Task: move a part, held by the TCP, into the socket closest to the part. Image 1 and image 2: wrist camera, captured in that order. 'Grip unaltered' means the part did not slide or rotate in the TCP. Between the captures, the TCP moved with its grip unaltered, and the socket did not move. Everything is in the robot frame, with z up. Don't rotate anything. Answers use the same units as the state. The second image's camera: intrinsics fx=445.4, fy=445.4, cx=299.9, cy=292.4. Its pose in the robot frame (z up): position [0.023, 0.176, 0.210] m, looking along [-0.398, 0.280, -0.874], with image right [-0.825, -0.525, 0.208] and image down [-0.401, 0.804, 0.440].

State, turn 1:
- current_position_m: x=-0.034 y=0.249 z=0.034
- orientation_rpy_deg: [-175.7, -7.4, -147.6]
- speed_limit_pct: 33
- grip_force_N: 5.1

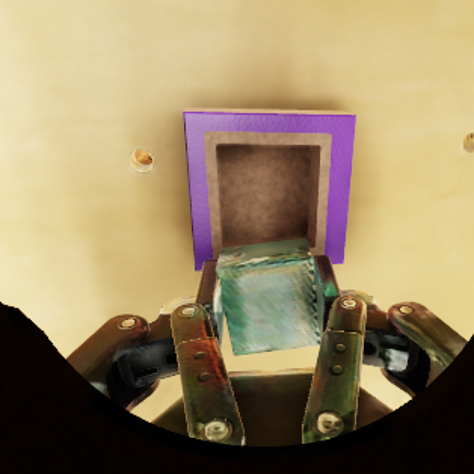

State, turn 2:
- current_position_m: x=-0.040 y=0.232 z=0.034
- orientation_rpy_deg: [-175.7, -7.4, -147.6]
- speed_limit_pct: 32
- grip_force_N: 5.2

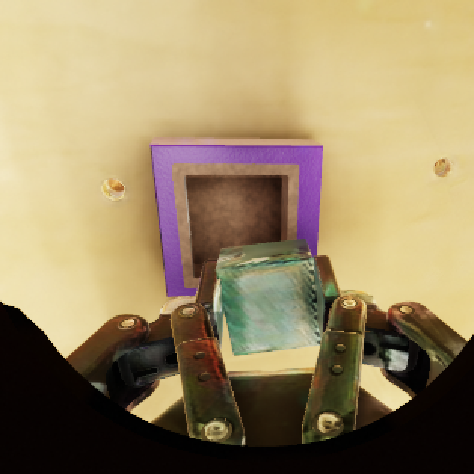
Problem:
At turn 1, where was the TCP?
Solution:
x=-0.034 y=0.249 z=0.034
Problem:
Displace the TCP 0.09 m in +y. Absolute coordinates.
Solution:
x=-0.040 y=0.322 z=0.034
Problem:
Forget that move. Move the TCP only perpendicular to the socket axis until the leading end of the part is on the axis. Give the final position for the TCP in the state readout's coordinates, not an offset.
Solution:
x=-0.016 y=0.217 z=0.034
